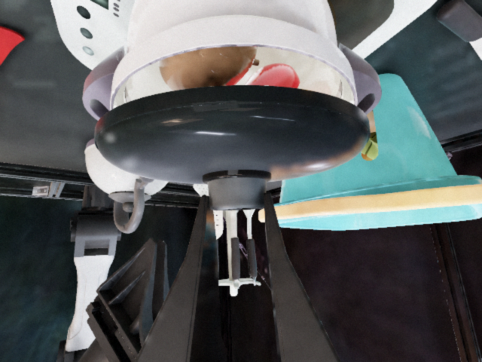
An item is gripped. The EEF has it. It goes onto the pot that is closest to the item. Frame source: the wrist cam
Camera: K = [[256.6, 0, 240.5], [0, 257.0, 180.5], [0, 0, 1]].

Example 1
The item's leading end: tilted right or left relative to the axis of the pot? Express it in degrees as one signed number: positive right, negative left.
0

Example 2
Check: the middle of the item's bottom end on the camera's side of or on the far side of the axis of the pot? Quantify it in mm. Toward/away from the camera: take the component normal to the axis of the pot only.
5.8 mm to the camera's side

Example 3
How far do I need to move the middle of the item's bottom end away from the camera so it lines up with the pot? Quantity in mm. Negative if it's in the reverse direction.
+5.8

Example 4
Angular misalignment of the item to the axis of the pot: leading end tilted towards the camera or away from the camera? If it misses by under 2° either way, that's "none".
Towards
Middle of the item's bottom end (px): (234, 144)
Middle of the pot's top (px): (235, 129)
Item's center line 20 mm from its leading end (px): (235, 184)
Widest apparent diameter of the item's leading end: 274 px
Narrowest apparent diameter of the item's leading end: 86 px
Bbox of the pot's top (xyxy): [109, 43, 357, 165]
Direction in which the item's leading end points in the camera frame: [-0.04, -0.99, 0.14]
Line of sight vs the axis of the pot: 64°
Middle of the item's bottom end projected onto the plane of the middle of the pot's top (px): (233, 124)
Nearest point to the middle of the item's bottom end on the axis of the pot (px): (236, 148)
